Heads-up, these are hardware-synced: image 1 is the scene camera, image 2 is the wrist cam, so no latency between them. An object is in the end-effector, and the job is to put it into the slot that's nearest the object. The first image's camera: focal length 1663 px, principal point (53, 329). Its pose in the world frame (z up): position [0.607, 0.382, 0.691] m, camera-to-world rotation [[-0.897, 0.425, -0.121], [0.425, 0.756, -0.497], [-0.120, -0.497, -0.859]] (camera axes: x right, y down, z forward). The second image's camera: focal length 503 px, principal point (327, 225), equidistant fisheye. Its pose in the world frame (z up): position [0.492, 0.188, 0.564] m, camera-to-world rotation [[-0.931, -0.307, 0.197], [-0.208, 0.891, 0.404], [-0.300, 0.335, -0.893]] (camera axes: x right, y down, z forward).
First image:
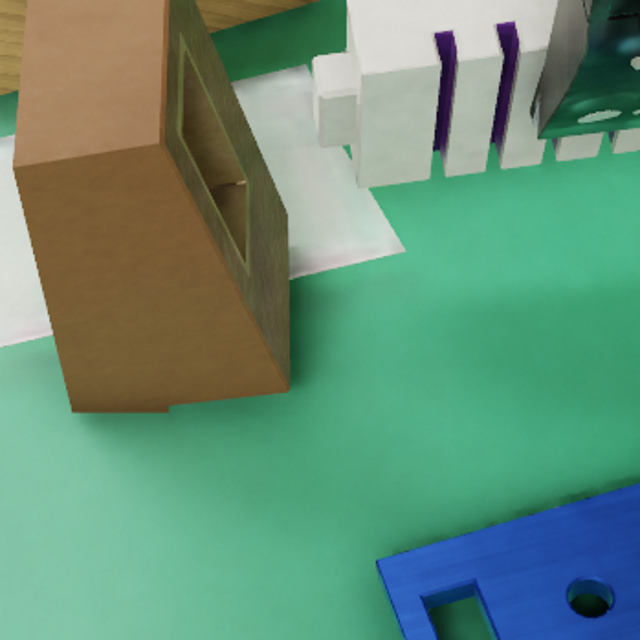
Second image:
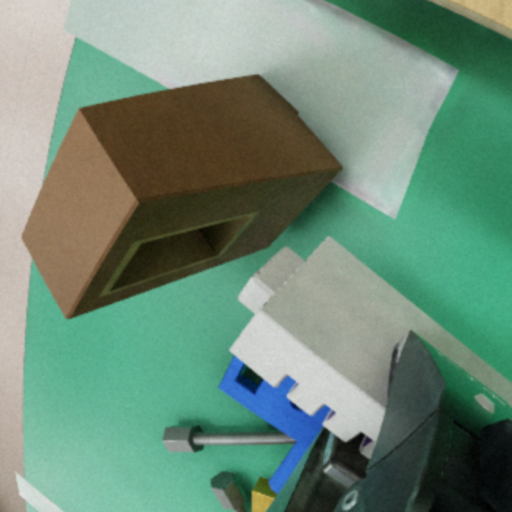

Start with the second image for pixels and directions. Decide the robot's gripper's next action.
Tilt the object's tail end 13° left and 4° closer to the camera, pivoting on its leading end. Roll it 5° clockwise, as seen from its tail end. Move the object 11 mm left and 4 mm farther from the camera. Then slide it straight in.
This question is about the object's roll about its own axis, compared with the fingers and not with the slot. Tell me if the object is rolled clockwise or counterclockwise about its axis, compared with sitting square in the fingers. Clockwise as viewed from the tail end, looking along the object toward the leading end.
Counterclockwise
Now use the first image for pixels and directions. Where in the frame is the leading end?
(315, 103)
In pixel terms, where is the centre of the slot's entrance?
(216, 160)
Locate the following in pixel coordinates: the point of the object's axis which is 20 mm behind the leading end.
(443, 85)
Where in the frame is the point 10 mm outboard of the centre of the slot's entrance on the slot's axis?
(279, 150)
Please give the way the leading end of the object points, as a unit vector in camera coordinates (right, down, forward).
[-0.99, 0.13, 0.10]
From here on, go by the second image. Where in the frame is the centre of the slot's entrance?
(185, 250)
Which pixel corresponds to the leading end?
(261, 270)
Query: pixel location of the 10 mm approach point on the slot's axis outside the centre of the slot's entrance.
(210, 285)
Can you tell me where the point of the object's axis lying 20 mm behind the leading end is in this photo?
(335, 330)
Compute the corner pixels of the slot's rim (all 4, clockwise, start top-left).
(141, 243), (252, 214), (217, 255), (109, 291)
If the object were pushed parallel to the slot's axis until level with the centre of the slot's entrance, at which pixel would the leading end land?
(220, 217)
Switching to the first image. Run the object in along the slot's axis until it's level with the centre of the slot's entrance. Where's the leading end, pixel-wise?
(223, 119)
